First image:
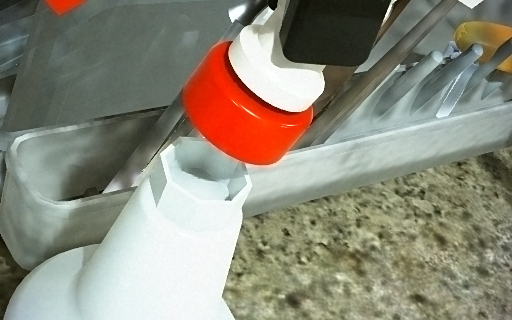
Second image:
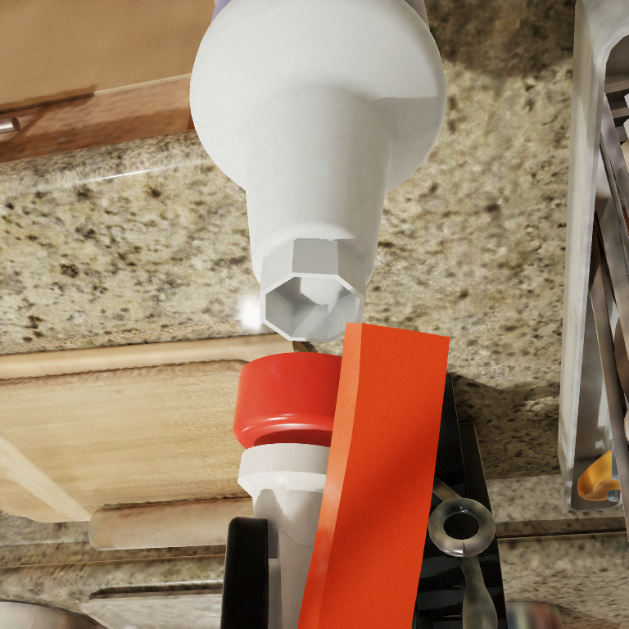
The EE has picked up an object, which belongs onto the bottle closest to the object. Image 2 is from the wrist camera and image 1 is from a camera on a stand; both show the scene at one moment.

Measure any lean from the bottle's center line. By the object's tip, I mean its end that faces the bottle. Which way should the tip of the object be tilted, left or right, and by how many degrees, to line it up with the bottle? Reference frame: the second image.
Left, 2 degrees

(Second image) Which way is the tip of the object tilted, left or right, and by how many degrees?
Right, 2 degrees

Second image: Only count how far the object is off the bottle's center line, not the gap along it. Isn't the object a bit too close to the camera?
No

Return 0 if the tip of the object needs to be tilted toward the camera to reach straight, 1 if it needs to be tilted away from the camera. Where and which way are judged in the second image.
1

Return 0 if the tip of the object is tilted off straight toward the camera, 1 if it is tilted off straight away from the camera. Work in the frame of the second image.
0
